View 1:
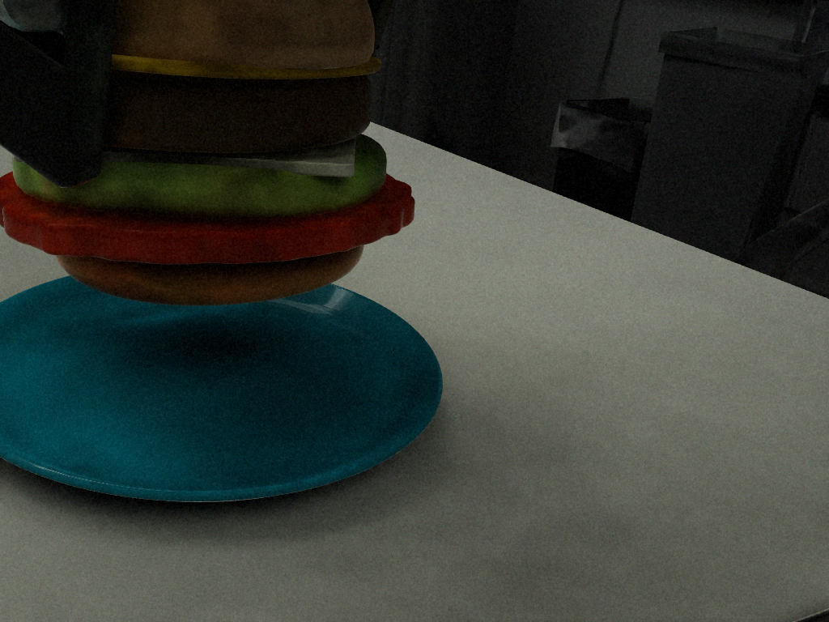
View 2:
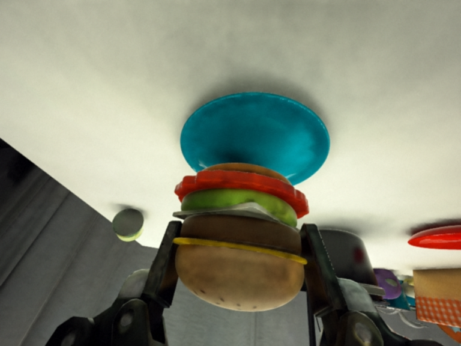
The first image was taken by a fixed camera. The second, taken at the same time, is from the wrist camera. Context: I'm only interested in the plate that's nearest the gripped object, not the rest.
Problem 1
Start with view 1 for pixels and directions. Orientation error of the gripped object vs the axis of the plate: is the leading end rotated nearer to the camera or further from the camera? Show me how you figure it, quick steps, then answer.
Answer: Leading end at [213, 258]
30 mm back along its center line: [209, 114]
If it were straight, that would be at [220, 117]
The difference has a component of 2.3 px further from the camera
At about 1.11 px/mm, that's 2.3 / 1.11 = 2.1 mm
Its back end leans asin(2.1 / 30) = 4° that way, so its leading end points nearer to the camera
=> nearer
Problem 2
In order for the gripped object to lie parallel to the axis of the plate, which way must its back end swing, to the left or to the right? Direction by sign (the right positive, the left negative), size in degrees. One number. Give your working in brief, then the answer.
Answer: Leading end at [213, 258]
30 mm back along its center line: [209, 114]
If it were straight, that would be at [220, 117]
The difference has a component of 10.7 px to the left
At about 5.21 px/mm, that's 10.7 / 5.21 = 2.1 mm
Its back end leans asin(2.1 / 30) = 4° that way, so its leading end points to the right
=> 4
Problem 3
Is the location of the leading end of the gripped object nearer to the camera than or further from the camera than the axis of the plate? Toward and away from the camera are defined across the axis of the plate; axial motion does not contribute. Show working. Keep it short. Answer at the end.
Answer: View 1: leading end at [213, 258], plate at [208, 353]
View 2: leading end at [242, 184], plate at [251, 159]
Let g be the gap along the axis, d the offset away from view 1's camera, and s the offset to the right in view 1
s ≈ 0.1 mm
In view 1 it looks 20.0 mm out along the axis: 0.89 g + 0.46 d = 20.0
In view 2 it looks -4.7 mm across the axis (right is positive): -0.74 d - 0.67 s = -4.7
Solving: g = 19.2 mm, d = 6.3 mm
=> further
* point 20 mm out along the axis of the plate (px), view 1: [212, 266]
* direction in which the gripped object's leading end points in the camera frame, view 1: [-0.06, 0.93, 0.35]
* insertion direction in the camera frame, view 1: [-0.14, 0.91, 0.40]
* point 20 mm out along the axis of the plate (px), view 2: [249, 183]
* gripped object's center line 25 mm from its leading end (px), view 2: [238, 222]
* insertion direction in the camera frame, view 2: [0.12, -0.83, 0.55]
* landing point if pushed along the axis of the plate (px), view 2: [244, 162]
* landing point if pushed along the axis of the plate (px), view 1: [209, 340]
